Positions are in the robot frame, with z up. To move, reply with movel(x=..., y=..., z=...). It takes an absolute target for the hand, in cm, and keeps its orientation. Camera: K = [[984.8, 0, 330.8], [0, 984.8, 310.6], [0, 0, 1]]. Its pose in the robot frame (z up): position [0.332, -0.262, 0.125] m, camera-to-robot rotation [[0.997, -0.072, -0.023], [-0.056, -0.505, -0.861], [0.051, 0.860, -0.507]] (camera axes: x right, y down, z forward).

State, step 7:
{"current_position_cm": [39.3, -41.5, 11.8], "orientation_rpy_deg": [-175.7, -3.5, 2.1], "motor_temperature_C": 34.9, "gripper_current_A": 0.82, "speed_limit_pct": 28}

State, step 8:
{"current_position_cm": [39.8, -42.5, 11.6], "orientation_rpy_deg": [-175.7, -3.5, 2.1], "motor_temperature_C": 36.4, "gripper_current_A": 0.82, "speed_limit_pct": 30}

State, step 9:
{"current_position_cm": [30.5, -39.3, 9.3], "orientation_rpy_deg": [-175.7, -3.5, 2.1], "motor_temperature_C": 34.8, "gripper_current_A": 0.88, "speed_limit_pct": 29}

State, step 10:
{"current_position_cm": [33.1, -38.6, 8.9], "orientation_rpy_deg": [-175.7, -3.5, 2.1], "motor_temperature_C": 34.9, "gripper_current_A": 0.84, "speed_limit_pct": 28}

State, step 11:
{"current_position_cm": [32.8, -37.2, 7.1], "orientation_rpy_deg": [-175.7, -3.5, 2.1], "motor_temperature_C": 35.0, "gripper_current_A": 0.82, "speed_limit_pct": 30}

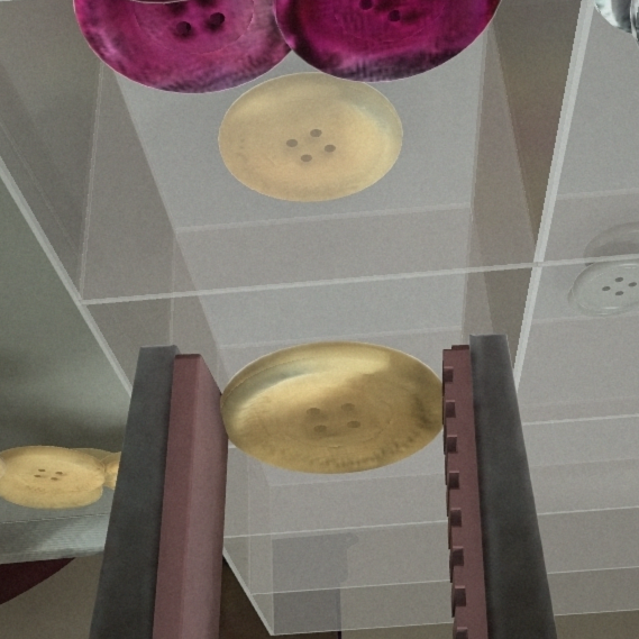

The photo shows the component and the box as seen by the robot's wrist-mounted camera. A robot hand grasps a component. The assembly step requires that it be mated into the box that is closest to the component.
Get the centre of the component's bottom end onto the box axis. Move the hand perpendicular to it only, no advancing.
movel(x=32.7, y=-38.0, z=7.1)

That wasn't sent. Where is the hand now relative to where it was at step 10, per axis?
[-0.3, 1.4, -1.8]

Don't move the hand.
movel(x=32.8, y=-37.2, z=7.1)
